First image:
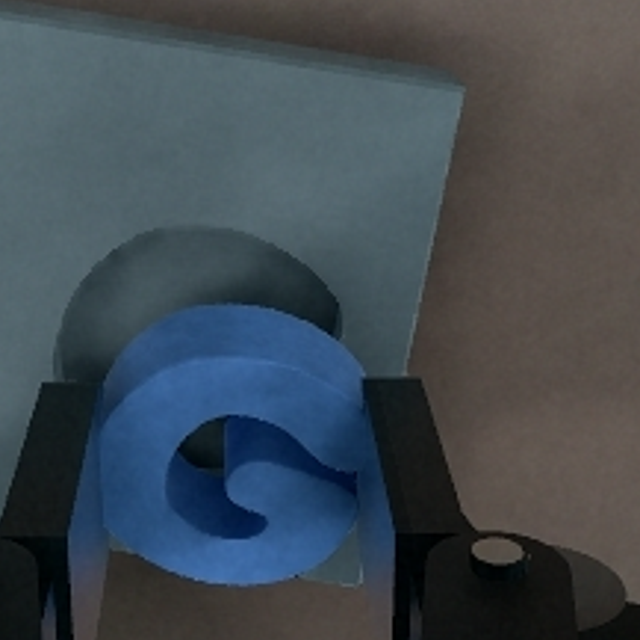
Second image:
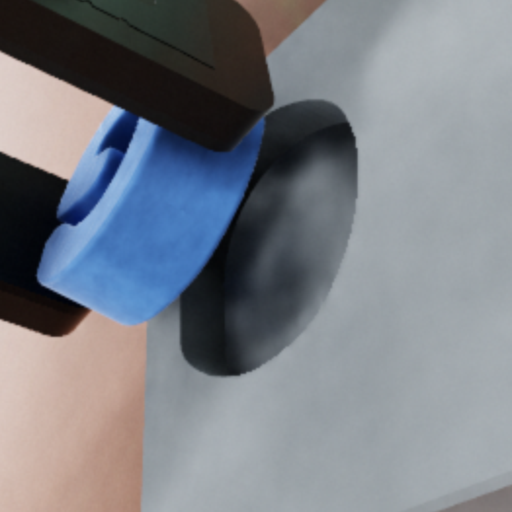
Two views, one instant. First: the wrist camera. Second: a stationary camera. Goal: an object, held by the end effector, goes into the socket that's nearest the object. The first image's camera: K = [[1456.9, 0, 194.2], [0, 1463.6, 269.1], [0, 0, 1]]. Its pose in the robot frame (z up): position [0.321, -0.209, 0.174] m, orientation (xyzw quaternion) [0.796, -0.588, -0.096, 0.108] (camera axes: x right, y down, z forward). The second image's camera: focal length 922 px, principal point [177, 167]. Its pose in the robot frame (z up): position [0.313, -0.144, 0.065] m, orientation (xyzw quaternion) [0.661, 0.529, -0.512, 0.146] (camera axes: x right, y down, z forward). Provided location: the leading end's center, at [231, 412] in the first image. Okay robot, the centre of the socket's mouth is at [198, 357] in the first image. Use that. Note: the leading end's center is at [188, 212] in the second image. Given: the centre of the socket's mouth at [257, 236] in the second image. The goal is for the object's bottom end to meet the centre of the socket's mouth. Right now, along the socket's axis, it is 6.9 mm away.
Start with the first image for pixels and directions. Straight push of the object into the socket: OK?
Not yet. Tilt the object's back end 12 degrees toward the camera, pivoting on its leading end. Shift the object 4 mm left and 4 mm toward the camera. Then push it straight in.
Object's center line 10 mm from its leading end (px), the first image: [232, 462]
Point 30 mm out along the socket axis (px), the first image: [191, 458]
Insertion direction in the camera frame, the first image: [0.03, -0.28, 0.96]
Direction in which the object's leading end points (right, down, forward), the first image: [0.02, -0.47, 0.88]
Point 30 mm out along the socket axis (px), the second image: [33, 147]
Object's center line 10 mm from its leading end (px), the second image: [118, 173]
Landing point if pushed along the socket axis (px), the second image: [233, 230]
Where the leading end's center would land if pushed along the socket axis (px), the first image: [231, 391]
